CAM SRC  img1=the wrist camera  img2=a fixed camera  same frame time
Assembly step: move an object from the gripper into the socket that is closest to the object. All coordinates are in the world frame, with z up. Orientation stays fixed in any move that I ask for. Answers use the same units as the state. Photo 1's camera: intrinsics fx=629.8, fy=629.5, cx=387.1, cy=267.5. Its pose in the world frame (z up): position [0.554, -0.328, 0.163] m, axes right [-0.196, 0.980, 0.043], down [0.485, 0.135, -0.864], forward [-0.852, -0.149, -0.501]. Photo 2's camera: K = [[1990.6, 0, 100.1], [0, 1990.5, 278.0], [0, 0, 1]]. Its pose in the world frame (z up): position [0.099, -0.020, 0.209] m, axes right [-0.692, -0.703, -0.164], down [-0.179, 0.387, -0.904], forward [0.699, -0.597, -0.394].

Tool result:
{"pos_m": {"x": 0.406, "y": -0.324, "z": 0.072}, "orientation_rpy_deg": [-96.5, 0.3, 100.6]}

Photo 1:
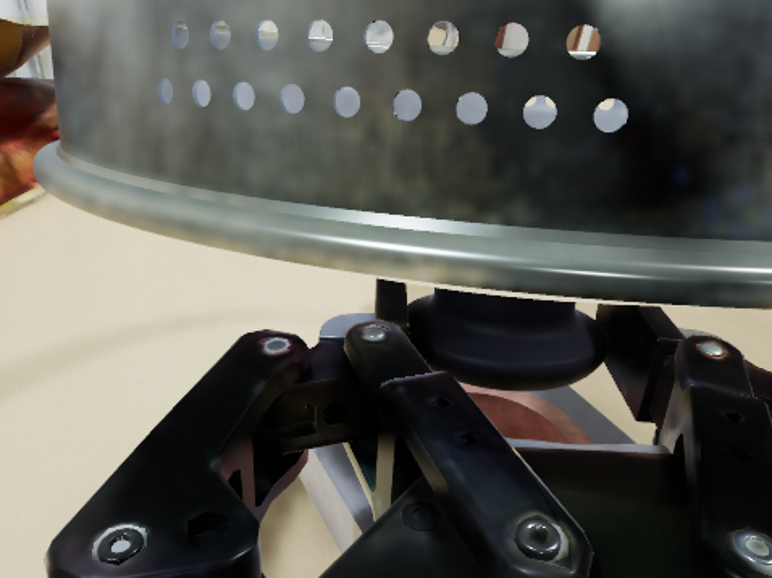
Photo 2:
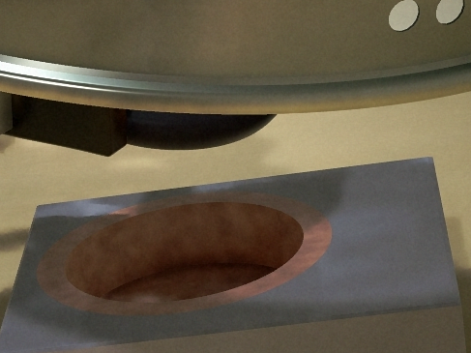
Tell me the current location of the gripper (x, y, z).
{"x": 0.406, "y": -0.324, "z": 0.072}
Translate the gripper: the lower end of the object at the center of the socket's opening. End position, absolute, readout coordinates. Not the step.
{"x": 0.408, "y": -0.324, "z": 0.035}
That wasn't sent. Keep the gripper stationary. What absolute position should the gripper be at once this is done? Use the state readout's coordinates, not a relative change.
{"x": 0.406, "y": -0.324, "z": 0.072}
